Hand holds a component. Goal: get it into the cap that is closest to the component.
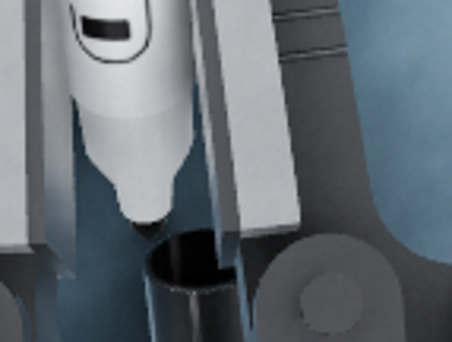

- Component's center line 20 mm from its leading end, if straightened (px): (132,97)
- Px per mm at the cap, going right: 7.8
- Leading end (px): (149,236)
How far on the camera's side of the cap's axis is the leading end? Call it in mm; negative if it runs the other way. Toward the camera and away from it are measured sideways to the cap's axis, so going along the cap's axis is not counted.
-2
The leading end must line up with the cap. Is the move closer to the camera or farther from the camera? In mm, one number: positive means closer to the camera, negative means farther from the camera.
2
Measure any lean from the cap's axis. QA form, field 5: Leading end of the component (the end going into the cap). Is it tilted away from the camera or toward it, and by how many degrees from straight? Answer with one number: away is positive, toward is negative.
14°
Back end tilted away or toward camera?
toward
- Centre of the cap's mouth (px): (200,257)
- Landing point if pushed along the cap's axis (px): (151,255)
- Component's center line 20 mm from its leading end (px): (137,119)
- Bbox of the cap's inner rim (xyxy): [149, 230, 251, 287]
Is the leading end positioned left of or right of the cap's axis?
Left
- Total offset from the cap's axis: 6 mm
